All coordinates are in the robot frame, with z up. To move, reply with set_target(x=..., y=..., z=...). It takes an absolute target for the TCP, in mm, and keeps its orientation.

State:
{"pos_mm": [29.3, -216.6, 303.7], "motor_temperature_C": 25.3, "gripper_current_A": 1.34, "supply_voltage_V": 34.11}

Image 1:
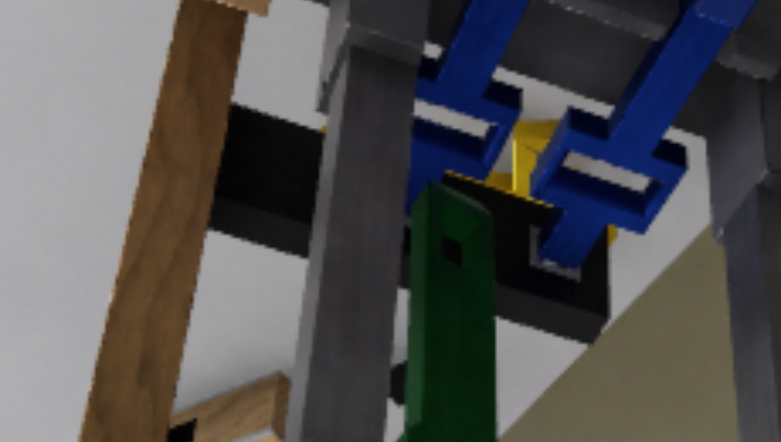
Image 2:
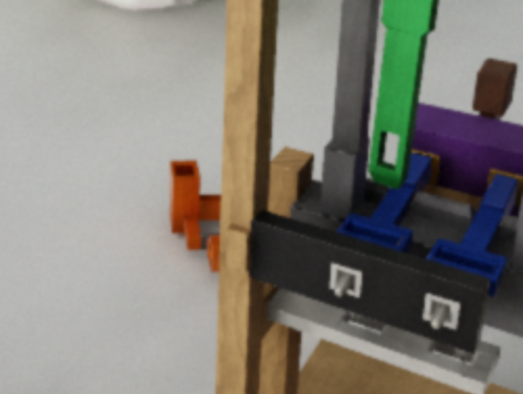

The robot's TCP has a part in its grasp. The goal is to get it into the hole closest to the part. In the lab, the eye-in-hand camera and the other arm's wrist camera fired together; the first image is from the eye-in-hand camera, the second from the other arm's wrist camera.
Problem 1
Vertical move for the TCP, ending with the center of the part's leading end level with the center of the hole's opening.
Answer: set_target(x=29.3, y=-216.6, z=285.5)

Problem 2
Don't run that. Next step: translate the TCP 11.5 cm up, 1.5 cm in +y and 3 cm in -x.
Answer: set_target(x=-0.7, y=-201.6, z=418.7)
